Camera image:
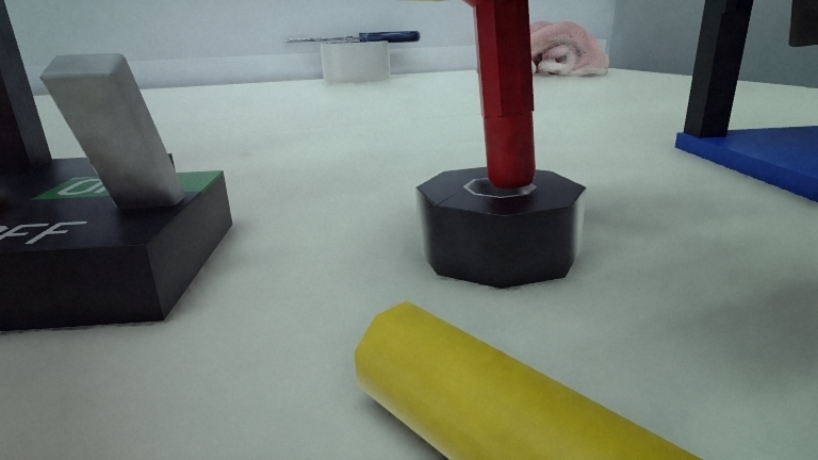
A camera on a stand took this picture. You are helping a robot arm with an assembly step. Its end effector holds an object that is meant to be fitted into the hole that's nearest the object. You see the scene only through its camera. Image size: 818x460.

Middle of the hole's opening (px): (499, 186)
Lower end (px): (512, 184)
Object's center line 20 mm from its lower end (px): (507, 110)
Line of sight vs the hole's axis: 73°
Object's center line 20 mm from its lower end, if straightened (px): (515, 110)
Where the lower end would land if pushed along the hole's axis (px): (511, 190)
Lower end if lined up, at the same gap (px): (499, 181)
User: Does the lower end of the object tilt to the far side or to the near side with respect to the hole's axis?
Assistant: Near side
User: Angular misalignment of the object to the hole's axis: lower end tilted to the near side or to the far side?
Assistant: Near side
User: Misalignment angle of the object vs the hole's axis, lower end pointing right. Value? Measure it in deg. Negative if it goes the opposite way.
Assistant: 6
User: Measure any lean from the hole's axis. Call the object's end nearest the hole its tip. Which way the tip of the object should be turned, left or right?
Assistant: It should be turned to the left.
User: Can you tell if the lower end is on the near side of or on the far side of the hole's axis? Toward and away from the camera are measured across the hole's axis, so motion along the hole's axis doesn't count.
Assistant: Near side
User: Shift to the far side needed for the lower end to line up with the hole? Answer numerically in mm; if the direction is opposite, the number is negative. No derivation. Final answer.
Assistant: 3.0
